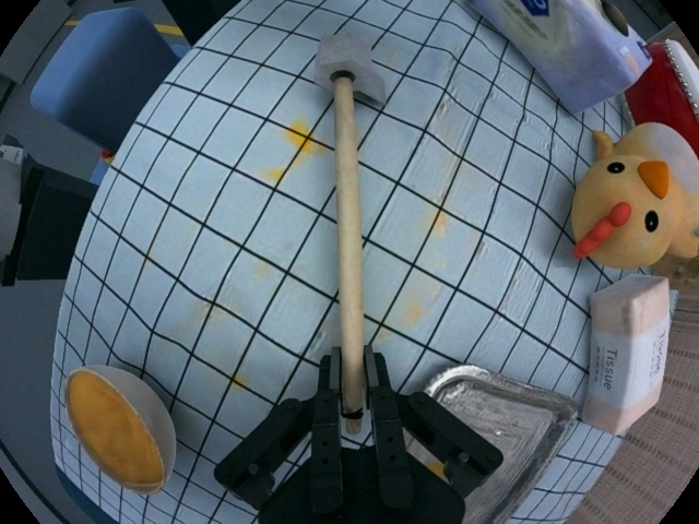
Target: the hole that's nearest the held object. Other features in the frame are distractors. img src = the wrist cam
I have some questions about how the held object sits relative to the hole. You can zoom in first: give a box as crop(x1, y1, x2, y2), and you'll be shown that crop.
crop(280, 30, 390, 140)
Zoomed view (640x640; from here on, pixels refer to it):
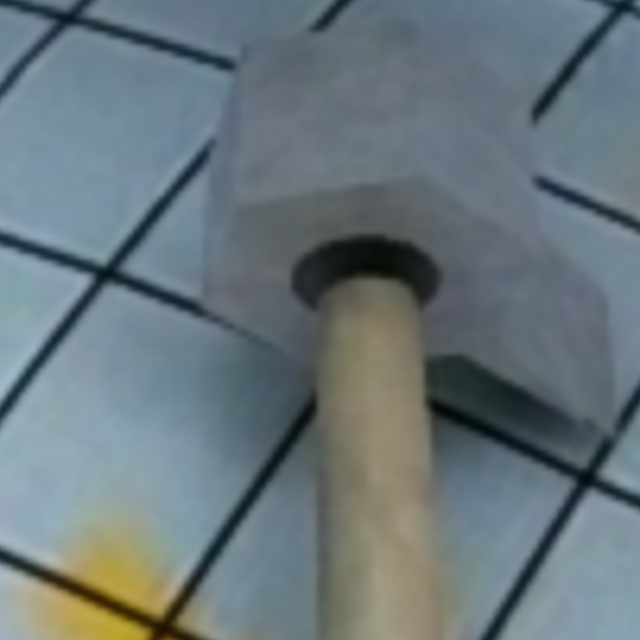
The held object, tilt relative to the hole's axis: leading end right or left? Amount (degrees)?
left, 1°
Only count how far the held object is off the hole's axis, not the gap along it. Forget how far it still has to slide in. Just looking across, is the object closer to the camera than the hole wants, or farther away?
farther away
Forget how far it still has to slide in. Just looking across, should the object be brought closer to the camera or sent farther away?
closer
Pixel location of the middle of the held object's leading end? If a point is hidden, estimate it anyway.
[367, 299]
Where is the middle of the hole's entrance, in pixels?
[366, 281]
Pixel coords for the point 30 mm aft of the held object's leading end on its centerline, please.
[374, 503]
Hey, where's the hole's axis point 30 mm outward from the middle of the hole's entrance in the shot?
[366, 483]
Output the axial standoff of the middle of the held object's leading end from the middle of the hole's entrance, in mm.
0.1 mm
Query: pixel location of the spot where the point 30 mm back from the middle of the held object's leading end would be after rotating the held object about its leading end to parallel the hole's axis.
[368, 500]
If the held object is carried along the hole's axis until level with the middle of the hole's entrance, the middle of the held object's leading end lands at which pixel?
[367, 298]
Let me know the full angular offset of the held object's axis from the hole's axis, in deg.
2°
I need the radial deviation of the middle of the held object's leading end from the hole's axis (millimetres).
3.4 mm
